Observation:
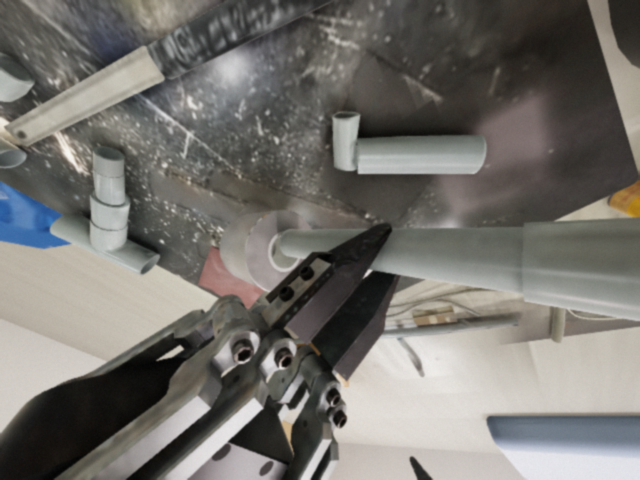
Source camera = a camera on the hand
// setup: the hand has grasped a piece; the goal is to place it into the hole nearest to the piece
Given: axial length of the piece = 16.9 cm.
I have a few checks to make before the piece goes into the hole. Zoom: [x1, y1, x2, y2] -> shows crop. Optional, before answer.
[240, 190, 340, 290]
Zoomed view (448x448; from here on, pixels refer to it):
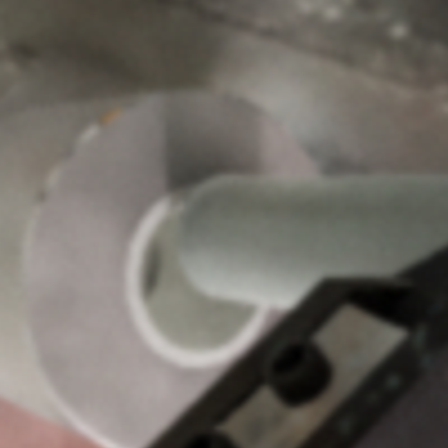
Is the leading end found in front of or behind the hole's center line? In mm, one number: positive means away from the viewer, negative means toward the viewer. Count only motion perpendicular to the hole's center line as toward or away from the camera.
1
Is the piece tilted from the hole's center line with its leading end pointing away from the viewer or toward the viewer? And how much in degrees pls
Away, 1°
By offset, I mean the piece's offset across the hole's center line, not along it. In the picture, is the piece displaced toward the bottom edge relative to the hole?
No
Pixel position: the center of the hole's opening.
(204, 276)
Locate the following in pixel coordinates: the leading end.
(222, 236)
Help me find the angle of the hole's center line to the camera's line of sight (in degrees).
34°
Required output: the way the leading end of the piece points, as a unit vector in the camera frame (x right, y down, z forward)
[-0.68, -0.03, 0.74]
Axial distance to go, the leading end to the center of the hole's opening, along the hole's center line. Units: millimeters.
2 mm
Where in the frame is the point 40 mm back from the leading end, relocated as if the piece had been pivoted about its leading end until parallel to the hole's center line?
(382, 251)
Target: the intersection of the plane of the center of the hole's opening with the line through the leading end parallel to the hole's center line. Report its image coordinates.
(215, 236)
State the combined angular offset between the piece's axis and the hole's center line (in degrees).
1°
